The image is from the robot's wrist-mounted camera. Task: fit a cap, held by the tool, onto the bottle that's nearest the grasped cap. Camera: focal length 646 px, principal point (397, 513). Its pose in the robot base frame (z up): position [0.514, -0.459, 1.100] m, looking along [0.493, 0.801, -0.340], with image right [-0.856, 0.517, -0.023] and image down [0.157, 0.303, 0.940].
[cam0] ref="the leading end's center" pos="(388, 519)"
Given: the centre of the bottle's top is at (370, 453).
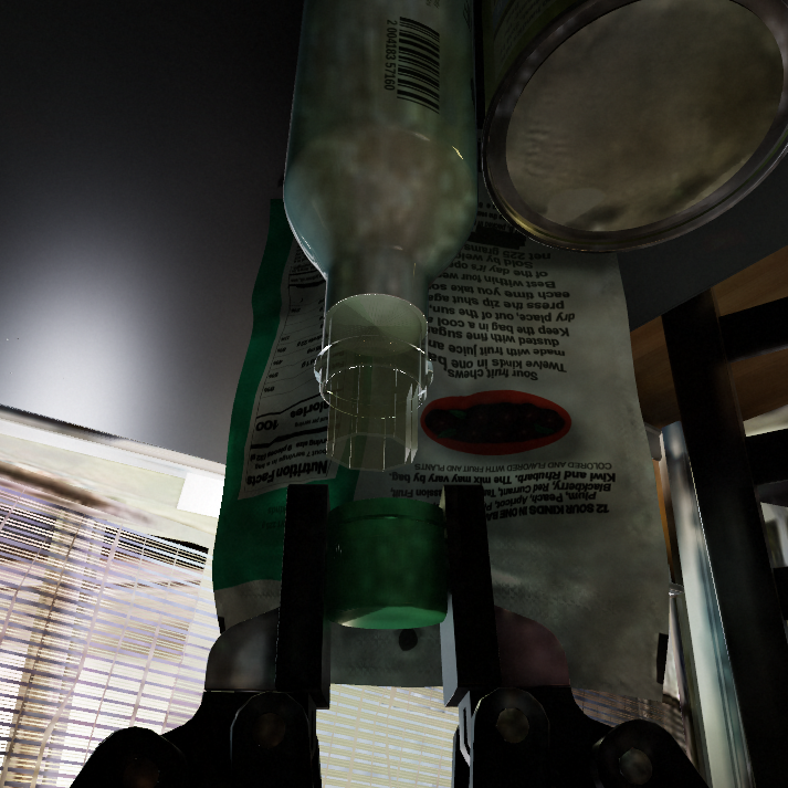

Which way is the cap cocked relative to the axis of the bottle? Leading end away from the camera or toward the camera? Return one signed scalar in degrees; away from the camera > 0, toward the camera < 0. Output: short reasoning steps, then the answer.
If it were straight, the cap would be seen about 71° from end-on
It's seen about 70° from end-on
Its rear end leans 71 - 70 = 1° toward the camera, so its leading end points away from the camera
Answer: 1
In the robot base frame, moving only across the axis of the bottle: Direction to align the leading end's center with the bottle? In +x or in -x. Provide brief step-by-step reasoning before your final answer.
Move right ≈ -4.1 mm, along [-0.83, 0.55, 0.00]
Move away from the camera ≈ 5.2 mm, along [0.55, 0.83, 0.00]
x: -4.1 × -0.83 + 5.2 × 0.55 = 6.3 mm
Answer: +x
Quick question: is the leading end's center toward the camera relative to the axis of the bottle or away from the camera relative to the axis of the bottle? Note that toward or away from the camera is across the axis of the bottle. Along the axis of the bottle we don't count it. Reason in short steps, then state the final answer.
Leading end at (388, 519), bottle at (370, 453)
Gap along the axis ≈ 16.8 mm
Pushed straight on, it lands at (390, 443)
Its miss has a component of 10.7 px toward the camera
Scale that way ≈ 2.06 px/mm
Offset = 10.7 / 2.06 = 5.2 mm
Answer: Toward
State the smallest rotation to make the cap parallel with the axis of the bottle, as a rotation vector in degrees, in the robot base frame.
[1, 2, 0]
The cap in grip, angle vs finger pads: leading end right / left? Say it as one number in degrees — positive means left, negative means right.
-1
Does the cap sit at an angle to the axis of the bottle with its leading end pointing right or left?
Left
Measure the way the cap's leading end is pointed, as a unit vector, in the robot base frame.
[0.03, -0.01, -1.00]
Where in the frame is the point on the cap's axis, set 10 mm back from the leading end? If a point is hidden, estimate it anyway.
(388, 568)
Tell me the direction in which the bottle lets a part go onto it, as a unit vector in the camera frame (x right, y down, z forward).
[0.02, -0.94, 0.34]
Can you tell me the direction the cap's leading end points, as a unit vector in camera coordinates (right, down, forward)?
[0.00, -0.94, 0.35]
